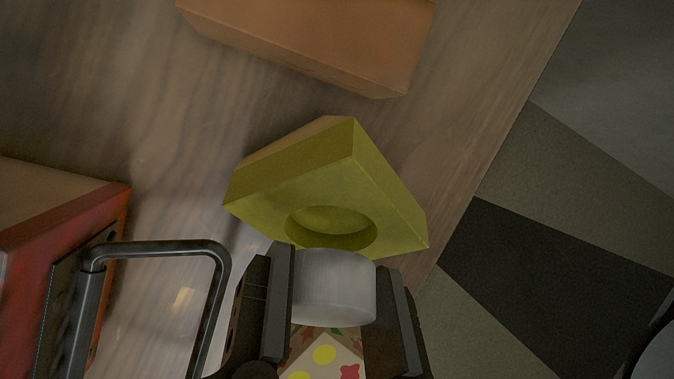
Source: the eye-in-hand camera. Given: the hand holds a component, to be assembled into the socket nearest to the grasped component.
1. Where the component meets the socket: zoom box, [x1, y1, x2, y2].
[190, 129, 440, 379]
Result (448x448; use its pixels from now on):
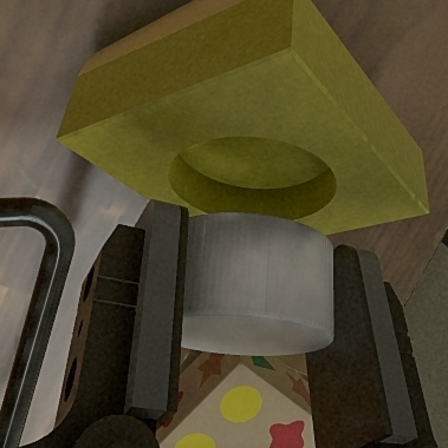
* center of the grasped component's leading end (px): (245, 246)
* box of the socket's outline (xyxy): [168, 136, 336, 223]
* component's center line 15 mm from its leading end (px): (240, 319)
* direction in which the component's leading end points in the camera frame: [0.05, -0.84, 0.55]
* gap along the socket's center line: 23 mm
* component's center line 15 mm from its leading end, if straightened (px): (239, 317)
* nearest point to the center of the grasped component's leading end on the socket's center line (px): (244, 270)
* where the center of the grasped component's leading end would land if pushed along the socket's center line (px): (253, 156)
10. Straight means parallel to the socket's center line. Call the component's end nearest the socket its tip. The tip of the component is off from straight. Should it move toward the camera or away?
away
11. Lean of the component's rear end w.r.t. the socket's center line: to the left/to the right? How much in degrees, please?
right, 1 degree
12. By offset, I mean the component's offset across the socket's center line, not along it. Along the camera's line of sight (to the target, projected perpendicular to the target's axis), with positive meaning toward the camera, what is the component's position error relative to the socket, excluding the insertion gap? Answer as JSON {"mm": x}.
{"mm": 13}
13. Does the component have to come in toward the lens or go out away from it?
out
